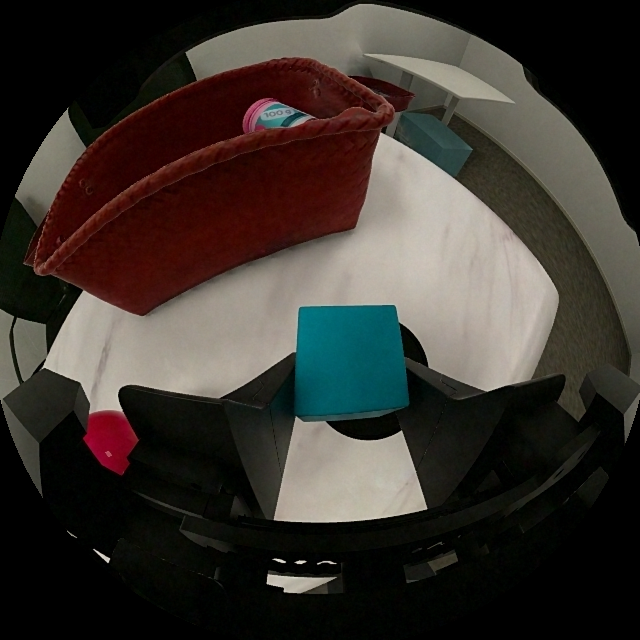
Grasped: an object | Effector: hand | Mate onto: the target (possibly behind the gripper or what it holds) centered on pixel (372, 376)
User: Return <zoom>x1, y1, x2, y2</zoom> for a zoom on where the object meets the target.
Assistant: <zoom>240, 260, 520, 540</zoom>
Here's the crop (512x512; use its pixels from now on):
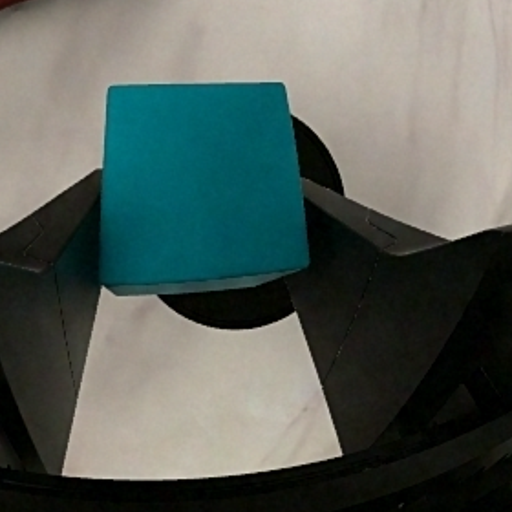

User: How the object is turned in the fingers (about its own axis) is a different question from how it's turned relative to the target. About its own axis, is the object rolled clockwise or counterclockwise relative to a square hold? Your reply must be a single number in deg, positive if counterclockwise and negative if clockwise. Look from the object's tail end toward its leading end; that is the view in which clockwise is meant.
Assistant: 0

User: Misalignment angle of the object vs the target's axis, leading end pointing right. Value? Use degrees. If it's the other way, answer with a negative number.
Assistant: -1

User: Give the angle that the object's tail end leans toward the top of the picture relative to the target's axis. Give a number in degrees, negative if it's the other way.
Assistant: 16

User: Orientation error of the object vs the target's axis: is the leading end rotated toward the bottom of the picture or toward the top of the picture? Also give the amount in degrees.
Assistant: 16 degrees down

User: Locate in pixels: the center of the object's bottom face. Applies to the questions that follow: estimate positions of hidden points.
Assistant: (186, 220)

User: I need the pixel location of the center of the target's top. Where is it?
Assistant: (243, 213)

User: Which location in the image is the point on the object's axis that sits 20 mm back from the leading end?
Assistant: (195, 200)

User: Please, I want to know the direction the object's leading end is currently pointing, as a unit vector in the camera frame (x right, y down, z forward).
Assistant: [-0.03, 0.48, 0.87]

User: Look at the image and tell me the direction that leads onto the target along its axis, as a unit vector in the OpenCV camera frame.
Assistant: [-0.02, 0.23, 0.97]

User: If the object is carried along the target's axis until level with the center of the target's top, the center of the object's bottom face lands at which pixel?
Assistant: (175, 217)
